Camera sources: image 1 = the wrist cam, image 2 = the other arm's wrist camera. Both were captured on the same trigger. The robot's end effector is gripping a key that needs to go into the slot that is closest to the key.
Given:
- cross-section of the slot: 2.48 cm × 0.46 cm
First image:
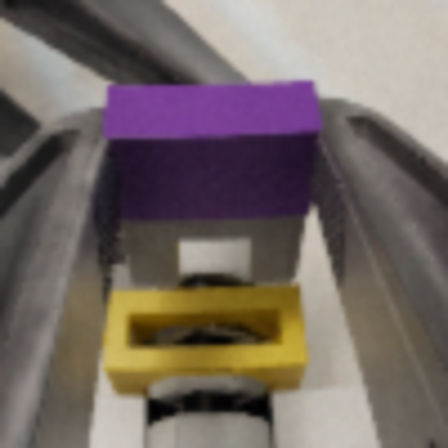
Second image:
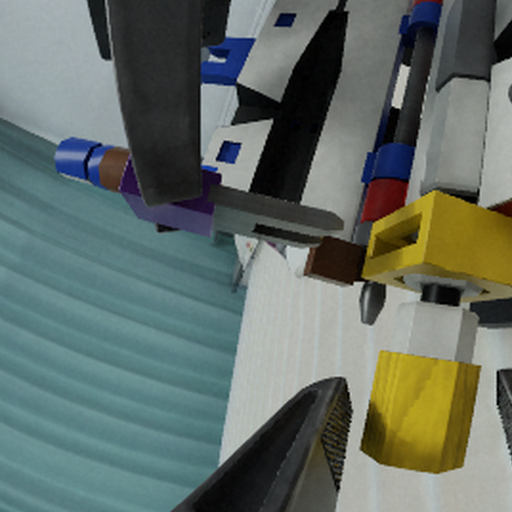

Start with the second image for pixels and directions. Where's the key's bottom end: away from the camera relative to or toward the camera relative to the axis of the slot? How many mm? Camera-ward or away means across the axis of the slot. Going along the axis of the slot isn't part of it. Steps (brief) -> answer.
The second image: leading end at x=329, y=235, slot at x=393, y=237
The first image: leading end at x=213, y=282, slot at x=204, y=330
Let g be the gap along the axis, d the offset away from the second image's camera, and s the offset downward in the second image
s ≈ 3.7 mm
In the second image it looks 13.1 mm out along the axis: 0.93 g + 0.36 d - 0.01 s = 13.1
In the first image it looks 1.8 mm across the axis (right is positive): 0.95 d + 0.3 s = 1.8
Solving: g = 13.8 mm, d = 0.7 mm
Final answer: 0.7 mm away
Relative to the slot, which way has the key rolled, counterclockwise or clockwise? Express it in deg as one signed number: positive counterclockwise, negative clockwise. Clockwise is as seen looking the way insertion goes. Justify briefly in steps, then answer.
Across its leading end, its midline runs from x=328, y=241 to x=330, y=229
Matched to the slot, that would run from x=328, y=241 to x=330, y=229
So it's rolled about 0°
Final answer: 0
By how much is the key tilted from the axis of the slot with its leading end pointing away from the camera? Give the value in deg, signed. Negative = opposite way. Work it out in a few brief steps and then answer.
If it were straight, the key would be seen about 77° from end-on
It's seen about 76° from end-on
Its tail end leans 77 - 76 = 1° toward the camera, so its leading end points away from the camera
Final answer: +1
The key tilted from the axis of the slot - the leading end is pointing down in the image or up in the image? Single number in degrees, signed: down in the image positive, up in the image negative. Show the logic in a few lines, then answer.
Leading end at x=329, y=235
30 mm back along its center line: x=190, y=202
If it were straight, that would be at x=194, y=188
The difference has a component of 14.8 px down in the image
At about 4.89 px/mm, that's 14.8 / 4.89 = 3.0 mm
Its tail end leans asin(3.0 / 30) = 6° that way, so its leading end points up in the image
Final answer: -6
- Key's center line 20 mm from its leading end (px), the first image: x=213, y=214
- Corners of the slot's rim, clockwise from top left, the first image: x=127, y=313, x=280, y=308, x=283, y=343, x=127, y=348
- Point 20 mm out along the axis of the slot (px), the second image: x=308, y=210
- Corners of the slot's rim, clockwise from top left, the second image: x=375, y=234, x=422, y=212, x=417, y=242, x=369, y=258
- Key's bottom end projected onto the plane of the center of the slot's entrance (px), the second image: x=387, y=253
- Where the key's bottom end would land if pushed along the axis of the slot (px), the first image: x=214, y=311
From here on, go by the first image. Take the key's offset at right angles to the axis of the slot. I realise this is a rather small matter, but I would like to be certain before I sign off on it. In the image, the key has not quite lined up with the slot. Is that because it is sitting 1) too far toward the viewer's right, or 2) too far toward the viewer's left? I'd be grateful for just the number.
1
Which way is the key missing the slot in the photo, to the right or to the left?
It's missing it to the right.
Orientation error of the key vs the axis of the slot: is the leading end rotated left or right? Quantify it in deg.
1 deg left
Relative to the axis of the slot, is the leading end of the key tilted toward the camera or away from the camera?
Toward
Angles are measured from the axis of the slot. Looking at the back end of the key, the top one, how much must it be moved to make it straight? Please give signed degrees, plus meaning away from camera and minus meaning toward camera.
-6°
